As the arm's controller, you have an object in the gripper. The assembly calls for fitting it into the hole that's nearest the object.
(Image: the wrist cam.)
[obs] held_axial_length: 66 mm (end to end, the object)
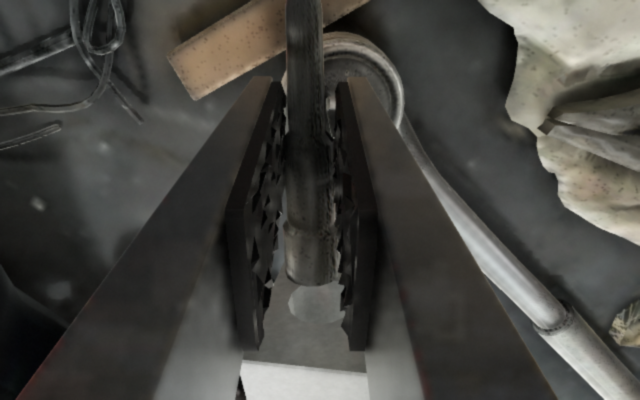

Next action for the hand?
Swing the object's back end 4.1° left, pivoting on its leading end. Move the object 0.5 cm away from the camera. Then push it straight in.
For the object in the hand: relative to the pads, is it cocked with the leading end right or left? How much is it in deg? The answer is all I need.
Right, 1.3°
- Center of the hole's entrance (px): [322, 300]
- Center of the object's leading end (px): [312, 270]
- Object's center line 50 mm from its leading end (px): [305, 64]
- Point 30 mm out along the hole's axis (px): [311, 205]
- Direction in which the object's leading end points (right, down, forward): [0.02, 0.89, 0.46]
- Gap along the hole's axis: 1.4 cm
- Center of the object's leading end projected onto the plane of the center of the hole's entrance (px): [317, 313]
